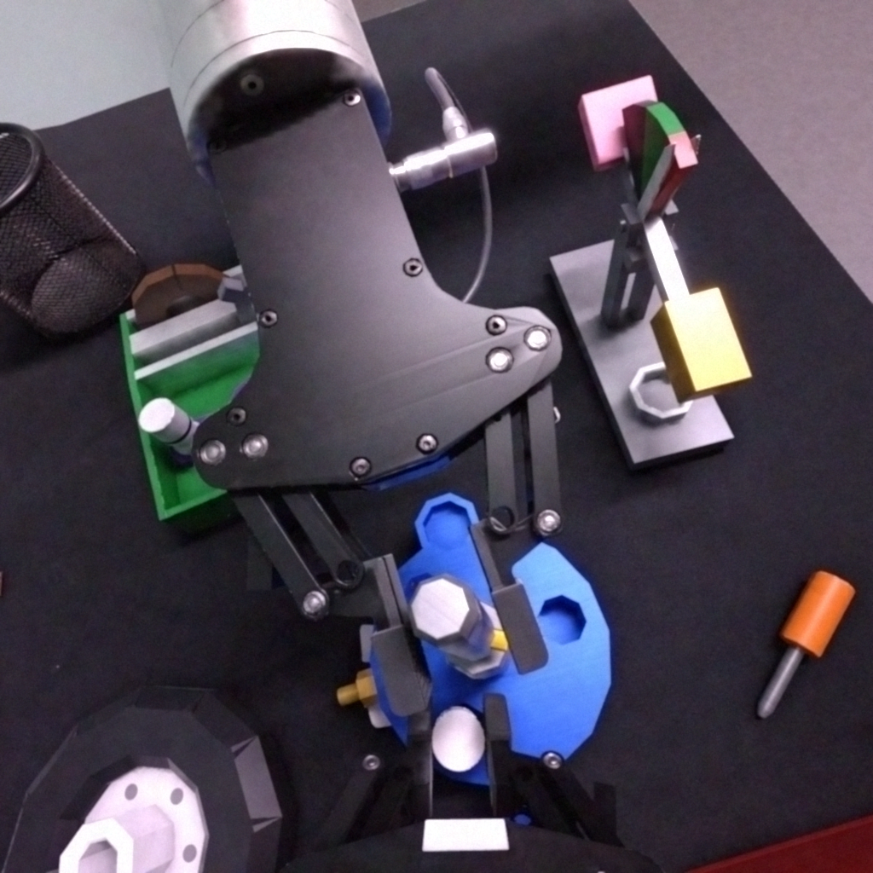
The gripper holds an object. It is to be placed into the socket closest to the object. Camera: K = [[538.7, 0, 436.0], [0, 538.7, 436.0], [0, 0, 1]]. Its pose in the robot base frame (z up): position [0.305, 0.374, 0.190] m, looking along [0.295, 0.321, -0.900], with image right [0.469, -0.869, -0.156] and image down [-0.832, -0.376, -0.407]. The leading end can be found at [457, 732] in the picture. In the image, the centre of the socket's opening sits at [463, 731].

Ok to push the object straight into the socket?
Not yet. Tilt the object's back end 8° left, pivoting on its leading end. Shift the object 2.1 mm right. Then guide it straight in.
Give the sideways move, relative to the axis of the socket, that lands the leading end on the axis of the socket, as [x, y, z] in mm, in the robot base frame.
[1.3, -1.7, 0.0]
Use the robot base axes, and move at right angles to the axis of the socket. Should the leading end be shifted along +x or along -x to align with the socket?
+x
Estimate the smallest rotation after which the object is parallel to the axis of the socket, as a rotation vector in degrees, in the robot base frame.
[-6, -4, 0]
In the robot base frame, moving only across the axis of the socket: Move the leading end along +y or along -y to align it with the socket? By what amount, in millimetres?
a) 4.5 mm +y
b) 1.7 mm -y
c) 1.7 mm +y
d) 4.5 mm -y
b
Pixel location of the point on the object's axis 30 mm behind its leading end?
[458, 739]
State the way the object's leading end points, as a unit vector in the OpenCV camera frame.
[0.03, 0.42, 0.91]
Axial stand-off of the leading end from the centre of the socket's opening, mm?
Unclear when looking along the axis: about 0 to 13 mm. A side view would settle it.
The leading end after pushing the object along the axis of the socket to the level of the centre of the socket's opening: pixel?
[458, 731]
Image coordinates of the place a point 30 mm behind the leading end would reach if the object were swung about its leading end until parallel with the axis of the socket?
[446, 740]
